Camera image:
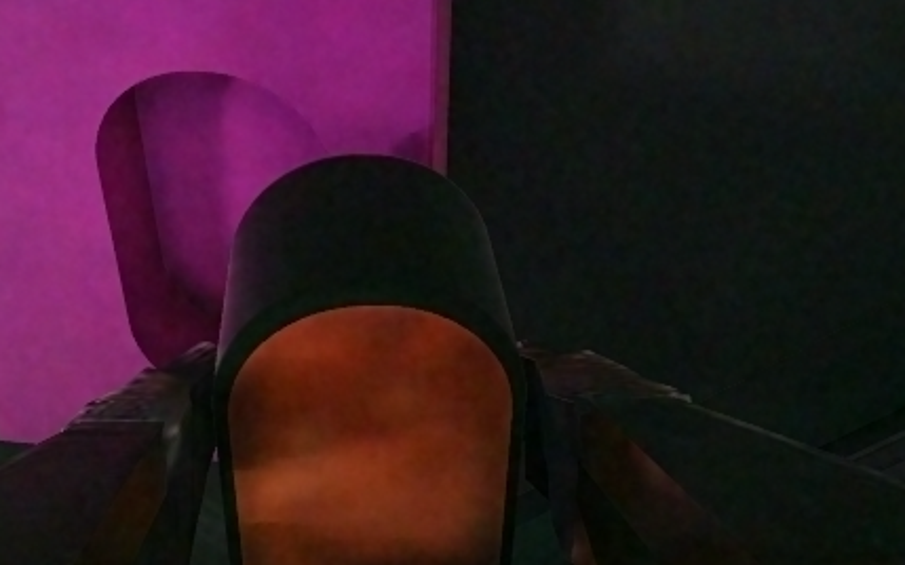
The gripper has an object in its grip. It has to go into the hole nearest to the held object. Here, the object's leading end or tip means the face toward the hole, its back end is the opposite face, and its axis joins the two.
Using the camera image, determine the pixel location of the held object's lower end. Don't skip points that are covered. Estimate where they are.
(362, 351)
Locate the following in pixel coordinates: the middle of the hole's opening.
(223, 257)
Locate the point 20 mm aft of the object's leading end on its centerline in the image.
(367, 442)
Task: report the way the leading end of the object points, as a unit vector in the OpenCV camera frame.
[-0.04, -0.52, 0.85]
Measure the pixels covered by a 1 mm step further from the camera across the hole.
4.5
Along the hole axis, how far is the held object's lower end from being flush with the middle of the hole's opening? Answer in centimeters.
1.9 cm
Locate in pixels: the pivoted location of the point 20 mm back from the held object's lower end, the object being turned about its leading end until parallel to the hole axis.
(341, 451)
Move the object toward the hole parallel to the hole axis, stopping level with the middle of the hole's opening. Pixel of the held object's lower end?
(377, 274)
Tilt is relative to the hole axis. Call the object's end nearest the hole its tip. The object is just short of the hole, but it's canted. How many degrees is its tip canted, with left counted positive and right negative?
+8.2°
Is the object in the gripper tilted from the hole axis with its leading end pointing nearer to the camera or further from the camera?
further
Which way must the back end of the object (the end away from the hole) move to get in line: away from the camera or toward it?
Away from the camera
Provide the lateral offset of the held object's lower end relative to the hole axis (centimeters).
2.6
